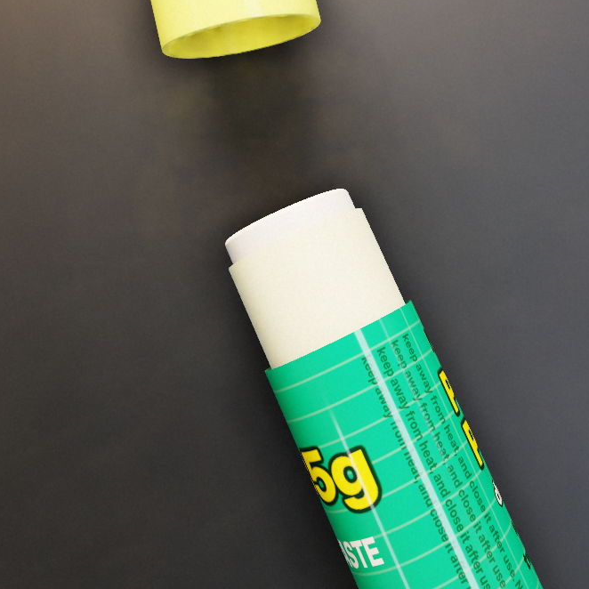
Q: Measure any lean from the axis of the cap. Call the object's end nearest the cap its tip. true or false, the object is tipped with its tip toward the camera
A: false

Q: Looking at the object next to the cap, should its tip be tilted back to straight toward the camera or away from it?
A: Its tip should be tilted back toward the camera.

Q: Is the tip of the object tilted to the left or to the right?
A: The tip is tilted to the left.
